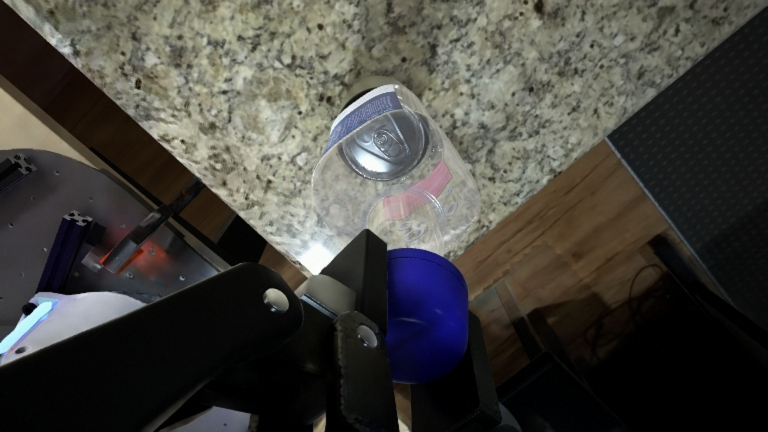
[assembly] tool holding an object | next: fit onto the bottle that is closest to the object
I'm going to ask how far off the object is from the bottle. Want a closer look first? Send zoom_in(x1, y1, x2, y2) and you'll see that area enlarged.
zoom_in(330, 180, 580, 430)
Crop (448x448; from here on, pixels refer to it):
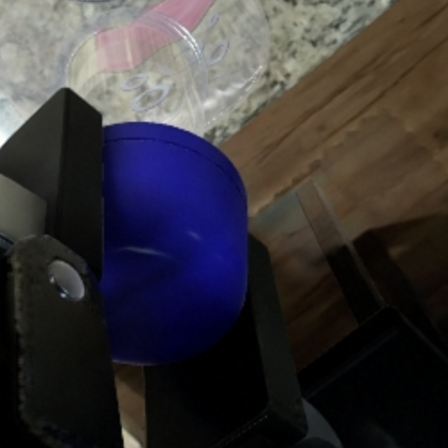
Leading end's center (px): (144, 201)
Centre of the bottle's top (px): (135, 126)
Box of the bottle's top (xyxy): [66, 61, 205, 187]
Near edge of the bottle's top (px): (124, 61)
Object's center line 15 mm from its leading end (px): (137, 275)
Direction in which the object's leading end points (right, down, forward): [0.11, -0.54, 0.83]
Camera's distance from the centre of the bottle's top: 16.3 cm
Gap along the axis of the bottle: 28.9 mm
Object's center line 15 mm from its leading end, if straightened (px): (153, 255)
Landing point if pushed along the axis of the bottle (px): (131, 124)

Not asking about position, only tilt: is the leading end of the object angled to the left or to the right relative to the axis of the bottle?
Right

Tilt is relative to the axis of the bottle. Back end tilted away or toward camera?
away

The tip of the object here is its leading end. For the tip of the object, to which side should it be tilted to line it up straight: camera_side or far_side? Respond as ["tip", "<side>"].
["tip", "far_side"]
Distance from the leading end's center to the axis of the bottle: 0.9 mm
